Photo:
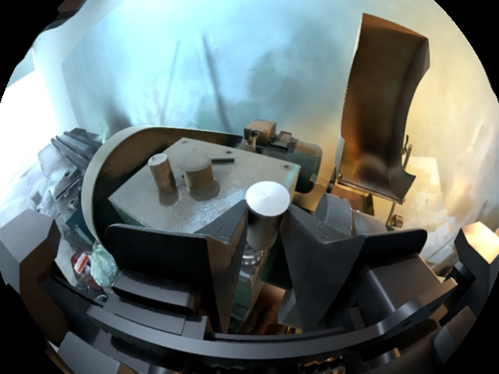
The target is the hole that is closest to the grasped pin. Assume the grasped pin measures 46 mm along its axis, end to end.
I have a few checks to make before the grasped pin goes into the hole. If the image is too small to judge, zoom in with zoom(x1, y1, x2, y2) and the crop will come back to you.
zoom(200, 140, 320, 260)
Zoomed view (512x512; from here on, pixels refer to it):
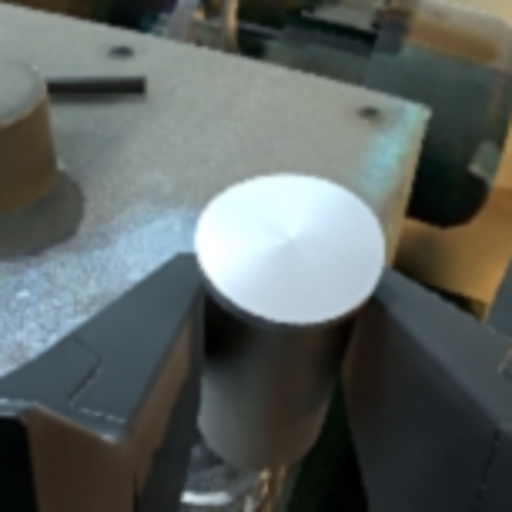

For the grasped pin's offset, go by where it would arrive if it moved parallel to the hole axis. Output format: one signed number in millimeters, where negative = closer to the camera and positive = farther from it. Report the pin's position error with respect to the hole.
-1.2

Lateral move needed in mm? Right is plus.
-9.3 mm

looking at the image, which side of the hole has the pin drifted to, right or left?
right

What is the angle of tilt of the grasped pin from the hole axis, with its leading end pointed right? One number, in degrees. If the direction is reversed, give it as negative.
-1.5

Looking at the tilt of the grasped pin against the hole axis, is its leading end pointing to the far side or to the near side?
far side

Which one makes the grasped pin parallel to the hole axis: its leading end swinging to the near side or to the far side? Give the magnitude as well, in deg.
near side, 5.3°
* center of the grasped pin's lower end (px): (259, 415)
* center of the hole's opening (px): (202, 442)
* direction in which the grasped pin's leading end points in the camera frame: [-0.03, 0.66, 0.75]
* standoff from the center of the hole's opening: 12.2 mm
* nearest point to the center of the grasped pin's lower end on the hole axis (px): (202, 407)
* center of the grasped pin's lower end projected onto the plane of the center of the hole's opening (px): (255, 451)
